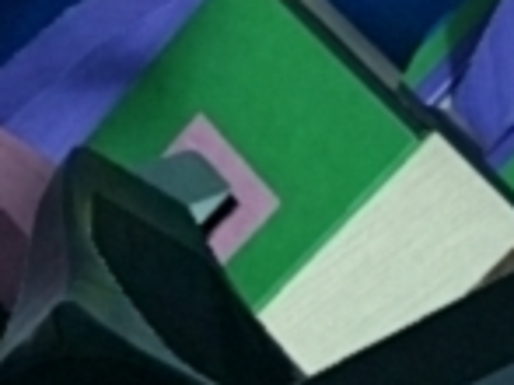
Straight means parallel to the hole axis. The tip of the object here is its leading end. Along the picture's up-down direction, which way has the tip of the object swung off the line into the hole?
Upward
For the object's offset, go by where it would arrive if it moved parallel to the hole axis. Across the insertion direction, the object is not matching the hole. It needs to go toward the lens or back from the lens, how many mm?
Back from the lens, 8.6 mm.
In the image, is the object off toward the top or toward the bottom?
Top
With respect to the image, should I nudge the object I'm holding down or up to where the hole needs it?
down
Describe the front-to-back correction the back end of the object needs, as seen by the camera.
Leaning away from the camera
